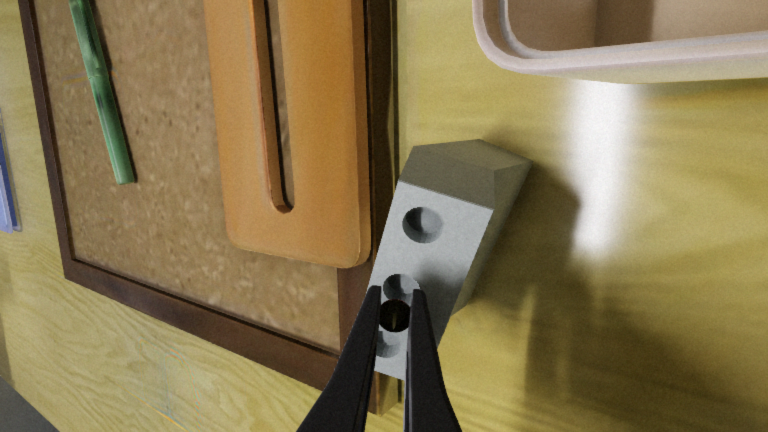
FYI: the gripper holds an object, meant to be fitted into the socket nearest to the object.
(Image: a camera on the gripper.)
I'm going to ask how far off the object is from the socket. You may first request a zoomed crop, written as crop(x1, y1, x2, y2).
crop(330, 230, 440, 340)
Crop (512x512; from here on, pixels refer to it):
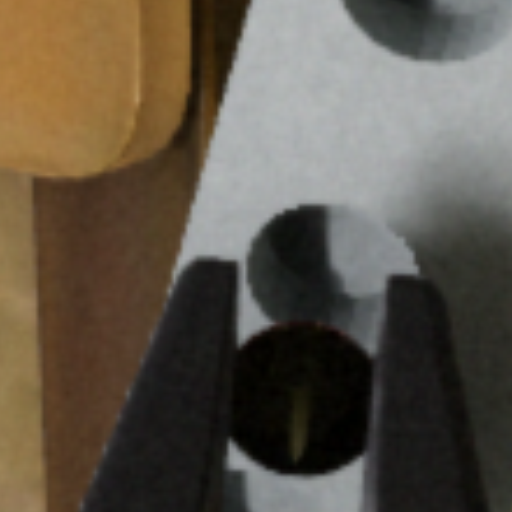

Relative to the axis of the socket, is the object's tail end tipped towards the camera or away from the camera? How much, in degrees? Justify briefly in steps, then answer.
If it were straight, the object would be seen about 40° from end-on
It's seen about 25° from end-on
Its tail end leans 40 - 25 = 15° towards the camera, so its leading end points away from the camera
=> Towards, 15°

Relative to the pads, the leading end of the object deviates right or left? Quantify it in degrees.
0°
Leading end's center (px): [303, 384]
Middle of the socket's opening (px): [332, 278]
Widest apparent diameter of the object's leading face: 153 px
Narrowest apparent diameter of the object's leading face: 140 px
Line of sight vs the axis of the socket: 37°
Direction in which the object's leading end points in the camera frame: [0.06, -0.23, 0.97]
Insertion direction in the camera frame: [0.20, -0.45, 0.87]
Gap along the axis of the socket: 11.5 mm
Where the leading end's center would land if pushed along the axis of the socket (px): [331, 281]
